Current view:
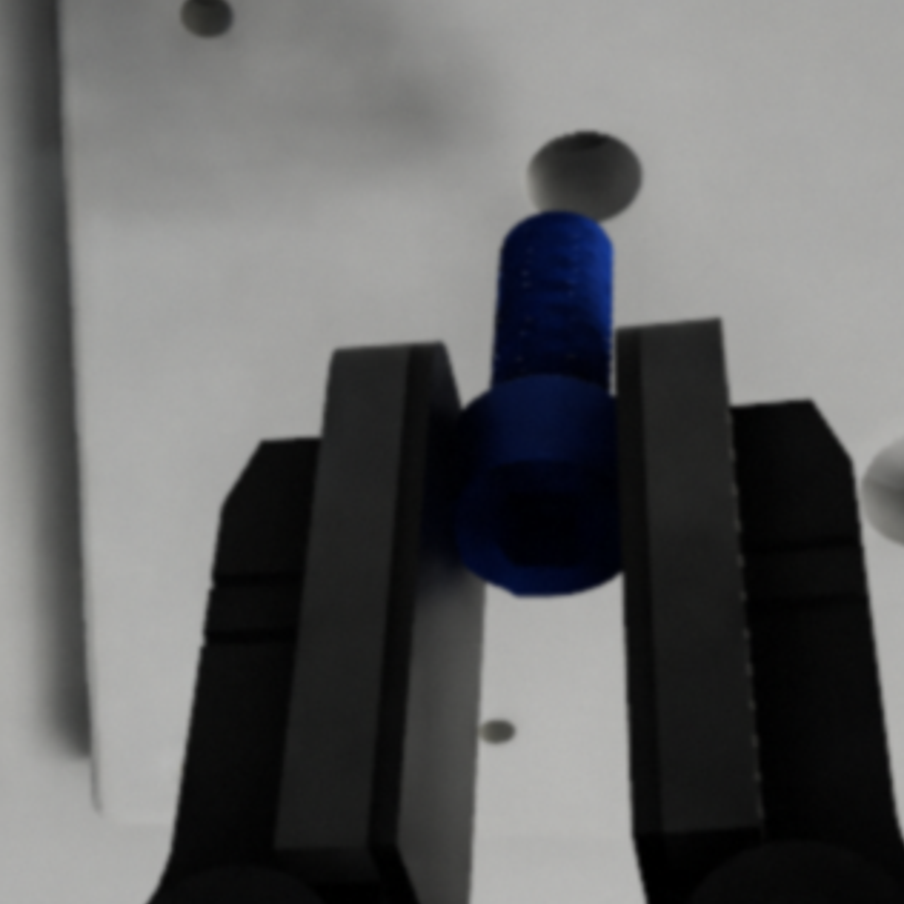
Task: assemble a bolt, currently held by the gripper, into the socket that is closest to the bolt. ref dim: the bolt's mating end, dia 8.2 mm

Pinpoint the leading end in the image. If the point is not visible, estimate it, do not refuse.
(556, 253)
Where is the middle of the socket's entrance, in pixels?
(582, 180)
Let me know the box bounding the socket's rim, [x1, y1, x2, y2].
[525, 134, 640, 224]
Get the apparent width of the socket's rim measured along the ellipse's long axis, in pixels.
116
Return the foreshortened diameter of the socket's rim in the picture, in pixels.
90
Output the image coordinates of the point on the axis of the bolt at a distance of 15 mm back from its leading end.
(550, 391)
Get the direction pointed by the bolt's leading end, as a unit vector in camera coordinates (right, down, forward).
[0.06, -0.67, 0.74]
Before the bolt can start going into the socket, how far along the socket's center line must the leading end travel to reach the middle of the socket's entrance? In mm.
10.7 mm
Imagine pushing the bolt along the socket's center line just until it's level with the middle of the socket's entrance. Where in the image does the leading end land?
(547, 162)
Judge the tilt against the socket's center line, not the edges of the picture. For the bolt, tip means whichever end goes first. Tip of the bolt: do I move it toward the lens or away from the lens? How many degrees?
Toward the lens, 2°
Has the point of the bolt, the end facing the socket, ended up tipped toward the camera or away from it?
Away from it
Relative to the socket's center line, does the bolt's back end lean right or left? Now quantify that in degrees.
5 deg left
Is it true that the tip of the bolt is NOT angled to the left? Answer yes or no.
yes
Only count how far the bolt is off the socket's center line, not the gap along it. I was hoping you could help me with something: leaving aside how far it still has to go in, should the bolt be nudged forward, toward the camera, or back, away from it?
back
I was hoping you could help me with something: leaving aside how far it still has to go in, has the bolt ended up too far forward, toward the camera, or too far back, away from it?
forward
